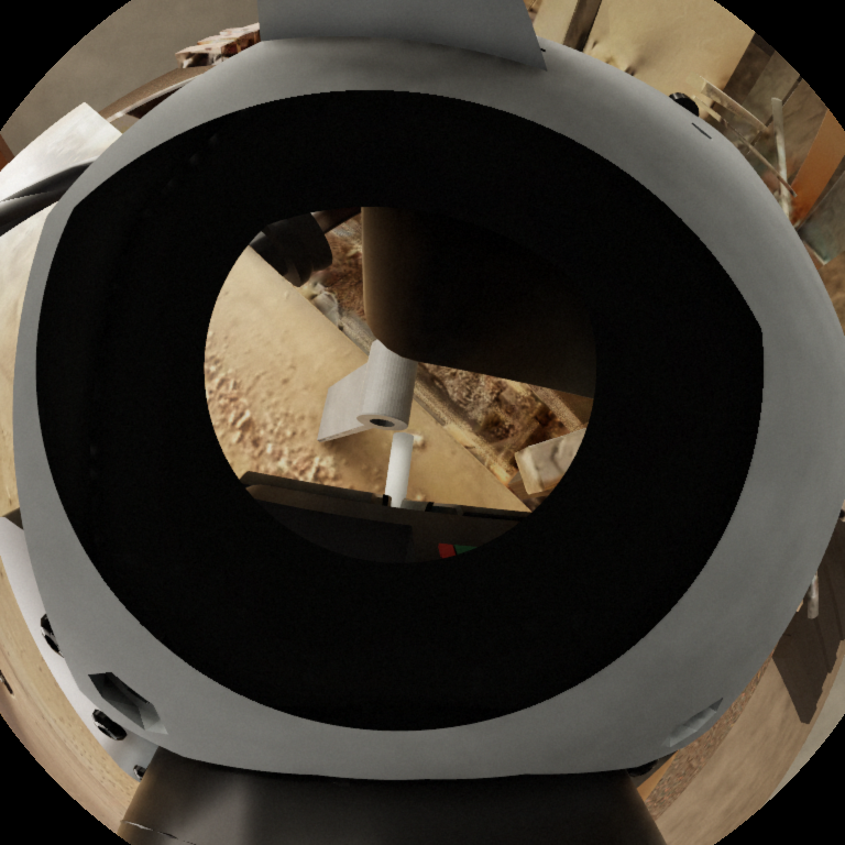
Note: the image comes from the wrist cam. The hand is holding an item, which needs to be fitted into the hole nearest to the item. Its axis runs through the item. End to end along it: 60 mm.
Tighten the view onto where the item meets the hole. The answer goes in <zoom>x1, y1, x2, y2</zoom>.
<zoom>350, 370, 470, 490</zoom>
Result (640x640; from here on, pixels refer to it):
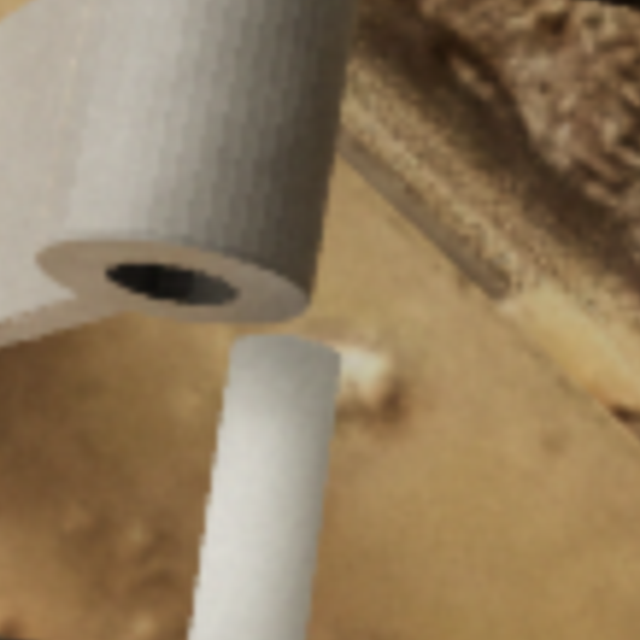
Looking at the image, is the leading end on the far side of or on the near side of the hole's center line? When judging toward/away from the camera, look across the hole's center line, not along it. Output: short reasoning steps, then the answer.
Leading end at (286, 352), hole at (172, 284)
Gap along the axis ≈ 2.5 mm
Pushed straight in, it lands at (292, 318)
Its miss has a component of 14.2 px to the far side
Scale that way ≈ 3.78 px/mm
Offset = 14.2 / 3.78 = 3.8 mm
=> far side
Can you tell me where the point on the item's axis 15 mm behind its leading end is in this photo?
(258, 560)
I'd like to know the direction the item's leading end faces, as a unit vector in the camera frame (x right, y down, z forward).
[0.12, -0.94, 0.33]
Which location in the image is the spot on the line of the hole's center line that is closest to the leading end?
(166, 318)
